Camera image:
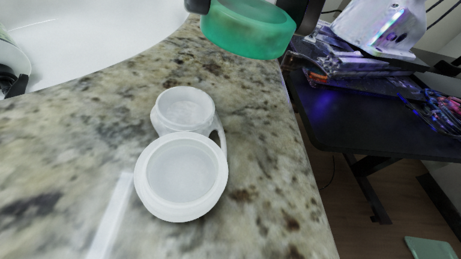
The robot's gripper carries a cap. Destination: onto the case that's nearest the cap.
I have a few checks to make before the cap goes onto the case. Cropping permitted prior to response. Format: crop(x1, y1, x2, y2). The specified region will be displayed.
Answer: crop(90, 0, 300, 210)
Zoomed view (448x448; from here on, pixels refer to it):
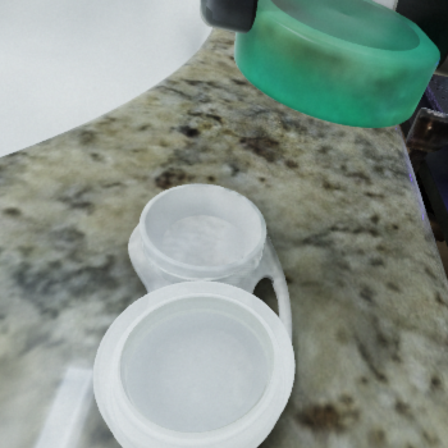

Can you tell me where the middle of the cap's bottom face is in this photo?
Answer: [327, 77]

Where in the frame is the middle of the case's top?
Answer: [205, 222]

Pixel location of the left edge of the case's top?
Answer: [141, 211]

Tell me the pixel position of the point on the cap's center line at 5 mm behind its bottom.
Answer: [336, 44]

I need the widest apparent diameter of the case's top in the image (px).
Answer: 128

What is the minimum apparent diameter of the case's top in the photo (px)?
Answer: 87

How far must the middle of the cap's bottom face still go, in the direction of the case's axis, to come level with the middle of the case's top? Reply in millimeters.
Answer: 33.0 mm

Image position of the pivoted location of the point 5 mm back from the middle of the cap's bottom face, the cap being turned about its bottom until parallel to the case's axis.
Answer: [336, 44]

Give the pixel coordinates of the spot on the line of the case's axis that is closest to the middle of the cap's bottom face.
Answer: [211, 62]

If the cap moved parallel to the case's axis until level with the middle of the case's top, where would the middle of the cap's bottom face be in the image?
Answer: [288, 221]

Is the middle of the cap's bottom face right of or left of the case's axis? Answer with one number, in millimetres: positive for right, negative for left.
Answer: 18.1

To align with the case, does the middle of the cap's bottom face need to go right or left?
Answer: left

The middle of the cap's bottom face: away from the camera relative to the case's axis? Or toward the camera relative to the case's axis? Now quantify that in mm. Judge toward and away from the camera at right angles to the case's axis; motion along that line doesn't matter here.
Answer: 5.0 mm away

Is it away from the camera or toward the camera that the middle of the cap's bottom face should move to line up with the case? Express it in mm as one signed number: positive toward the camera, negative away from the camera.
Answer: 5.0

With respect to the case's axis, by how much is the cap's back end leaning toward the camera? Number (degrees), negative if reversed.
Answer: -1
